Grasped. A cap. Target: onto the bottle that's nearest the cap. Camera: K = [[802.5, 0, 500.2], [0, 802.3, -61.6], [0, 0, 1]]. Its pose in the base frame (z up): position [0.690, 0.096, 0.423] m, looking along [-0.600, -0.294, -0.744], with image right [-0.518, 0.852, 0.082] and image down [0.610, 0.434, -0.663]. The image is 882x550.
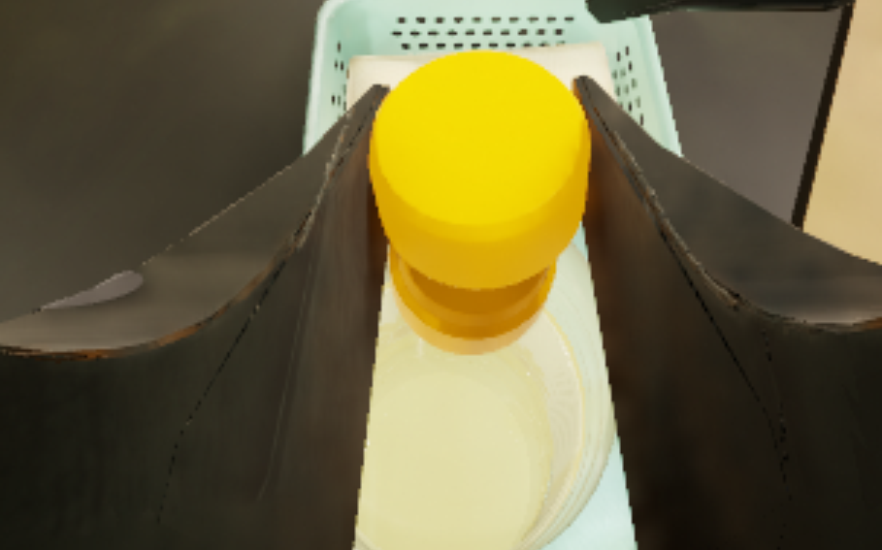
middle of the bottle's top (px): (475, 233)
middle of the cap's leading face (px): (482, 188)
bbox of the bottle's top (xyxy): [398, 162, 552, 315]
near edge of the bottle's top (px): (463, 314)
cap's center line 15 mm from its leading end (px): (478, 132)
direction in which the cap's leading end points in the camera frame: [0.02, 0.75, 0.66]
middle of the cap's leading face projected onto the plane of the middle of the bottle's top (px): (475, 234)

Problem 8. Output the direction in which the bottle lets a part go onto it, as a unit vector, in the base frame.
[0.00, 0.00, -1.00]

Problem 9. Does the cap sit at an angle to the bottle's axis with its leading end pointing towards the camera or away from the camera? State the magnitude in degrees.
towards, 5.9°

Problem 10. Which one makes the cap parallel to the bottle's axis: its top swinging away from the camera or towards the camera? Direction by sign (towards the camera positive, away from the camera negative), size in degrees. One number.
5.9

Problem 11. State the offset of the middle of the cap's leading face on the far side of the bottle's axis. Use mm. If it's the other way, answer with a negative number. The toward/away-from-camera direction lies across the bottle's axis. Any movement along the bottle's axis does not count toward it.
-0.2

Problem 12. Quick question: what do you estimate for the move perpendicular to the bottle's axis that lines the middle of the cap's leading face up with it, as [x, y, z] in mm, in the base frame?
[-0.2, 0.0, 0.0]
